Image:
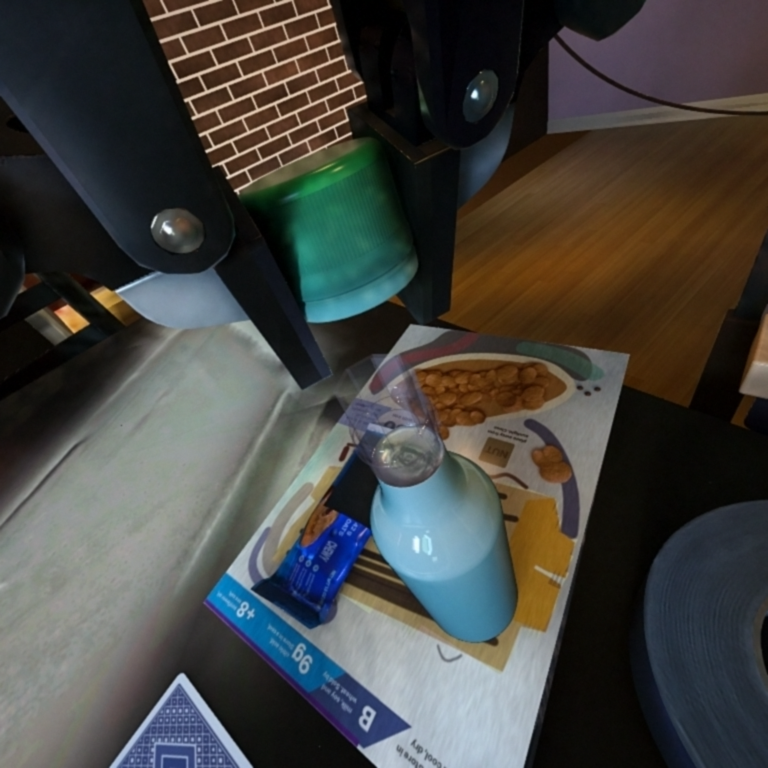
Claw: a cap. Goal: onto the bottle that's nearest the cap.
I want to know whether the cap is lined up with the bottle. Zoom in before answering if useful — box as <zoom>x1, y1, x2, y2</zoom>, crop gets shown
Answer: <zoom>140, 100, 540, 500</zoom>
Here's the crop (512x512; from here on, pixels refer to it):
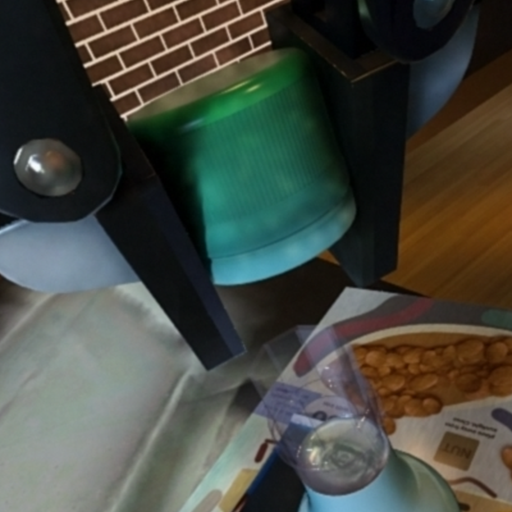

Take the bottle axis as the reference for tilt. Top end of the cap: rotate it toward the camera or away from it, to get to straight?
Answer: Toward

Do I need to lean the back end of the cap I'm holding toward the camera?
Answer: Yes.

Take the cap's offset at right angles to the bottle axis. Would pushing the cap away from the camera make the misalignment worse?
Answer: No

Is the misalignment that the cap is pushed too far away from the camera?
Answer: No
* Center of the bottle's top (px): (297, 358)
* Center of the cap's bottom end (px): (272, 235)
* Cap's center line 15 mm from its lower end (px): (230, 130)
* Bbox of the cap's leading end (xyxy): [193, 193, 356, 286]
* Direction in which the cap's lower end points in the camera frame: [0.31, 0.72, 0.62]
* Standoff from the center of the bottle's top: 26 mm
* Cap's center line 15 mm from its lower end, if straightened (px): (230, 131)
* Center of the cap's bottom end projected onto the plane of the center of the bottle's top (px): (323, 359)
